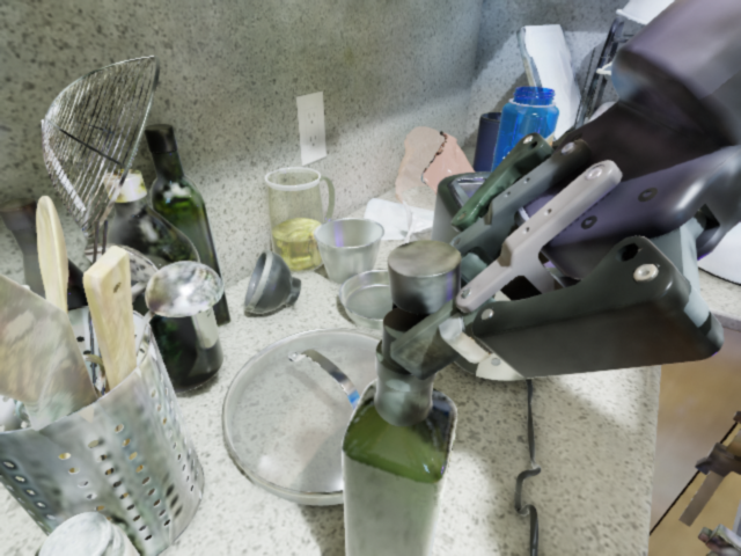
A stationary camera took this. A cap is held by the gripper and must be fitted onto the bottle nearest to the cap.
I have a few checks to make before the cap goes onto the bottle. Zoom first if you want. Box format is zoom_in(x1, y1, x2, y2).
zoom_in(350, 230, 490, 370)
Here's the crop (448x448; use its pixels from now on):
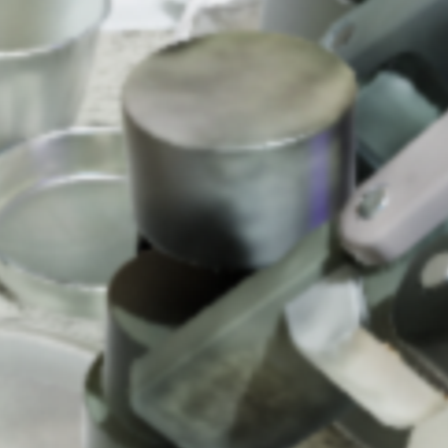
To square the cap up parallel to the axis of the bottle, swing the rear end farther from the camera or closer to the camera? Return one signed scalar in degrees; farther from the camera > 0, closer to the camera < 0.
-0.1
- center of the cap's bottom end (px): (241, 206)
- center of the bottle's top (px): (192, 296)
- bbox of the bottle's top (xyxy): [107, 243, 280, 355]
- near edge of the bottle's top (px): (185, 355)
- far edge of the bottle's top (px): (198, 243)
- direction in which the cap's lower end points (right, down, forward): [0.10, 0.84, 0.53]
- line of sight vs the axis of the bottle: 50.6°
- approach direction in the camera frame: [-0.01, 0.83, 0.55]
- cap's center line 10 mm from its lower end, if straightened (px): (247, 144)
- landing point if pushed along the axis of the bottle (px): (232, 293)
